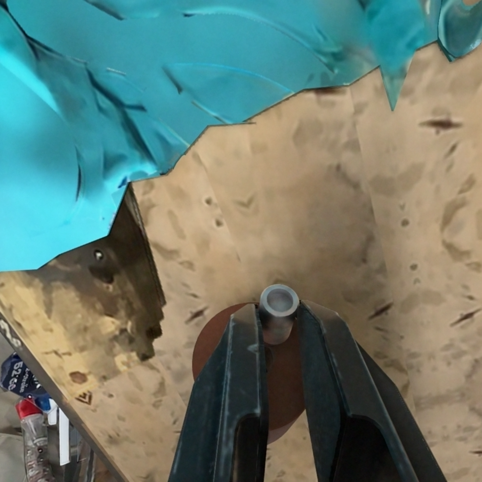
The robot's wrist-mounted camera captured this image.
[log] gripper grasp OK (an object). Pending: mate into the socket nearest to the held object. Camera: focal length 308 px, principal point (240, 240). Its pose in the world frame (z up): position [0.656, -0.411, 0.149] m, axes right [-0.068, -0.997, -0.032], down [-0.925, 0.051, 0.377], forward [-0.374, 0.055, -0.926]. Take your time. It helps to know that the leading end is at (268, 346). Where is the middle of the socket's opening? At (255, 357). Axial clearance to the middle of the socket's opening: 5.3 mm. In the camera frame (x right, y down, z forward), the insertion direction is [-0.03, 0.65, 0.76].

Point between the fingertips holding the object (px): (275, 305)
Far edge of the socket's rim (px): (259, 341)
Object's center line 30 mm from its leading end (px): (278, 308)
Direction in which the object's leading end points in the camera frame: [-0.03, 0.66, 0.75]
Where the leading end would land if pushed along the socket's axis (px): (267, 351)
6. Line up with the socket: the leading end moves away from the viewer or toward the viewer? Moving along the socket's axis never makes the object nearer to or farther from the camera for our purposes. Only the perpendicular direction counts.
Toward
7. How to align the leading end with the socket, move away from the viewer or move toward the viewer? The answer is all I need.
Toward
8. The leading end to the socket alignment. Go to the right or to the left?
Left
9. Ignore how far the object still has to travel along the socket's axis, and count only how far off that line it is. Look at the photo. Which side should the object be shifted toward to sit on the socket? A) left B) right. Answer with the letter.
A
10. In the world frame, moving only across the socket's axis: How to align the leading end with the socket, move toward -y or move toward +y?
+y
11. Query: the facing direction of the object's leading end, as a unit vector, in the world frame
[-0.89, 0.10, -0.45]
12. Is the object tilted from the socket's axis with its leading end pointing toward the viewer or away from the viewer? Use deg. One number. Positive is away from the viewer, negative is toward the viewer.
-1
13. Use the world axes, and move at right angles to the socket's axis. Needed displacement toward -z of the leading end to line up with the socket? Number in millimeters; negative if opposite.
-3
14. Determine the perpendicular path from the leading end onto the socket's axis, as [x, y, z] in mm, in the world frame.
[-0.8, 4.8, 2.5]
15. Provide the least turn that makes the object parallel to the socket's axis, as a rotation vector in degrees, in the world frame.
[0, -1, 0]
